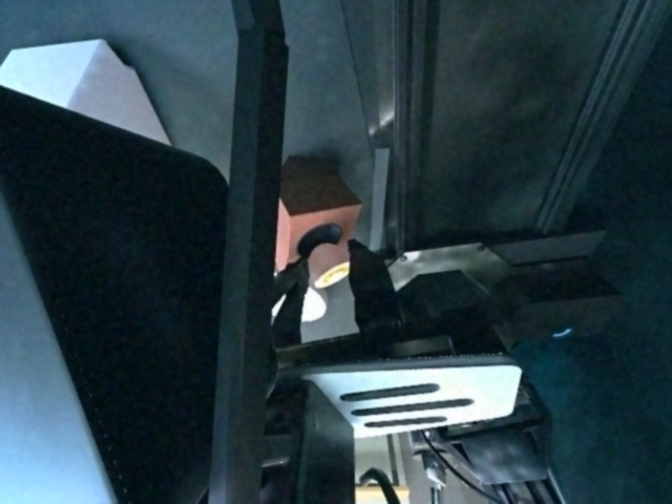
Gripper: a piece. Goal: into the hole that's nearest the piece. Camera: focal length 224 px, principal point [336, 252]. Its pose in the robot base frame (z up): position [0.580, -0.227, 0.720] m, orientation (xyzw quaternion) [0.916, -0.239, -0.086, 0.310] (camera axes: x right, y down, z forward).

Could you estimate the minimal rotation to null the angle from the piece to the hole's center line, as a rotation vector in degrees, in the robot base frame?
[-8, 1, 3]

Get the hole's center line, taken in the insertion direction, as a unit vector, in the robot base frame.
[-0.28, 0.46, -0.84]

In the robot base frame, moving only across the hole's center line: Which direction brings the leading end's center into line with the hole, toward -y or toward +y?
+y

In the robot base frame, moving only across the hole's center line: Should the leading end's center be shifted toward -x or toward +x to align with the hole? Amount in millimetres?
+x, 3.4 mm

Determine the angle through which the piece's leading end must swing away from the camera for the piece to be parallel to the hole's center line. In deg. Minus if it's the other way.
+9

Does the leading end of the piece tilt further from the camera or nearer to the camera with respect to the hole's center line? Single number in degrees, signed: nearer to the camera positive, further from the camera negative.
+9

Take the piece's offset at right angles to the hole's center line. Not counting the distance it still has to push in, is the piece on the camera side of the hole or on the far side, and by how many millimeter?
On the far side, 4.1 mm.

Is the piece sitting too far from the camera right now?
Yes
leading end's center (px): [318, 247]
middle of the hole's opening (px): [319, 242]
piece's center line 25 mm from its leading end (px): [332, 271]
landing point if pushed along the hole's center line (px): [318, 246]
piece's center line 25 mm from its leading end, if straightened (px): [332, 269]
